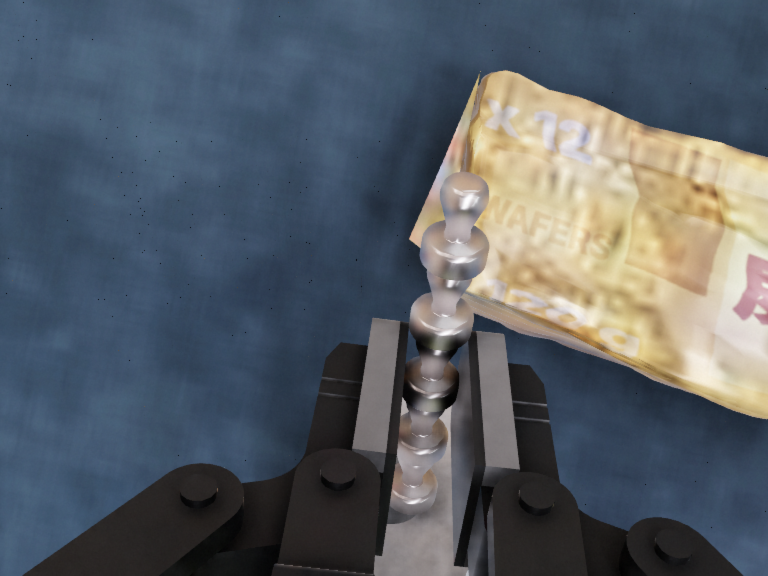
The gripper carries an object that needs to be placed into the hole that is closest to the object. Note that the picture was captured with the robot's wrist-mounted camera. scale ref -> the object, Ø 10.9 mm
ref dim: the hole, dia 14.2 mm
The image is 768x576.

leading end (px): (409, 494)
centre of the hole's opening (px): (387, 498)
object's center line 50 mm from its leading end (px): (441, 318)
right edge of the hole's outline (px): (421, 503)
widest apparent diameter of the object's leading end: 53 px
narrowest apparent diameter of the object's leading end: 43 px
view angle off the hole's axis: 44.7 deg
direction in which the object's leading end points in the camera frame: [-0.09, 0.75, 0.65]
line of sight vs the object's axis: 37.1 deg
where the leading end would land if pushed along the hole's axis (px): (408, 499)
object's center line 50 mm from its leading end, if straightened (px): (440, 294)

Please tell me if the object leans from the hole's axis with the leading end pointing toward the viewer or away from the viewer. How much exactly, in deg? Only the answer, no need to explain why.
away, 8.1 deg
